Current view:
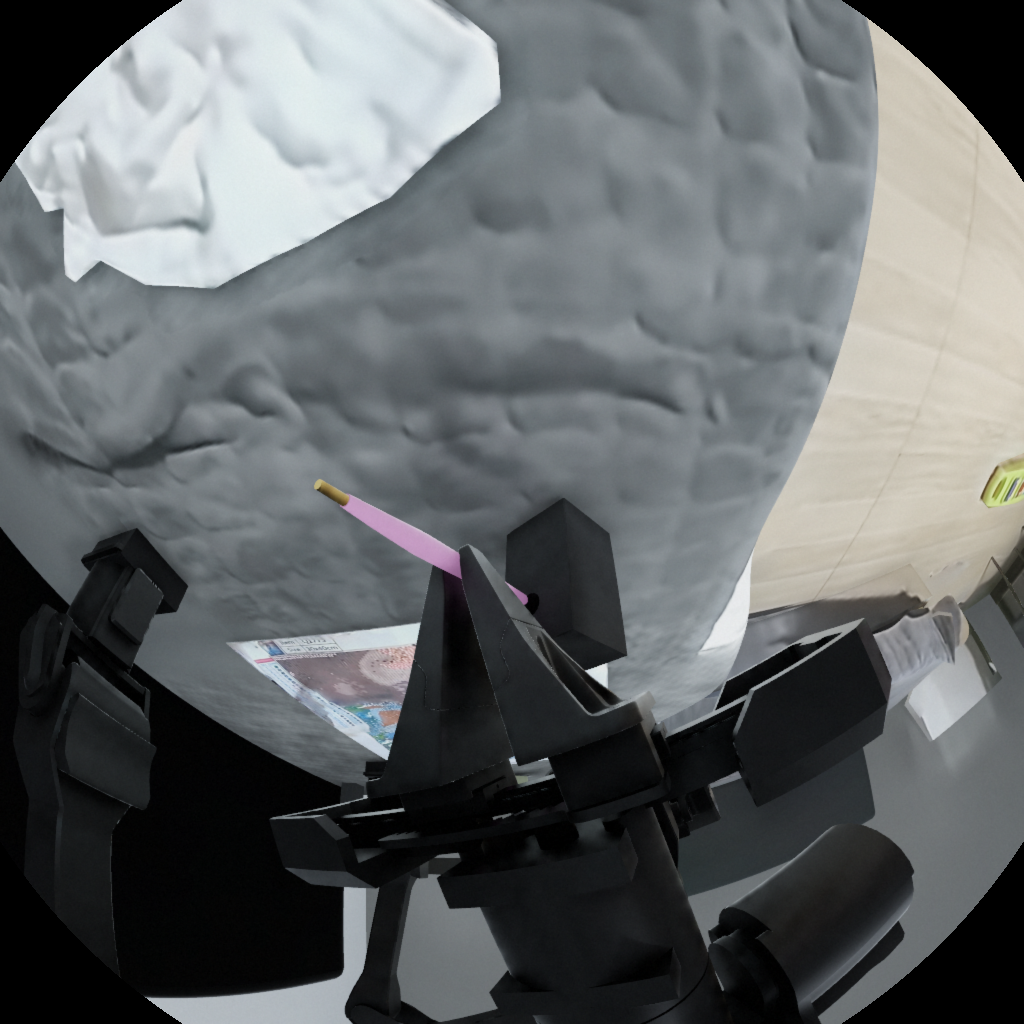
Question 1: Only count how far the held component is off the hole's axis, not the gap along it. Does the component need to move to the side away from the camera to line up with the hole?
No

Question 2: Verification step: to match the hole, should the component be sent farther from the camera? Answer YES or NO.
NO

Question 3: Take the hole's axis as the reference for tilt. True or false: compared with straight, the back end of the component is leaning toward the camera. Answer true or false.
true

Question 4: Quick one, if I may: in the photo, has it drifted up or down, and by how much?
Up, 0.7 mm

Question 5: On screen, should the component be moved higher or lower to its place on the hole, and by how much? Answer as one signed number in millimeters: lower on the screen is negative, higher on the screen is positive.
-0.7 mm

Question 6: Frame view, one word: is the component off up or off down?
up
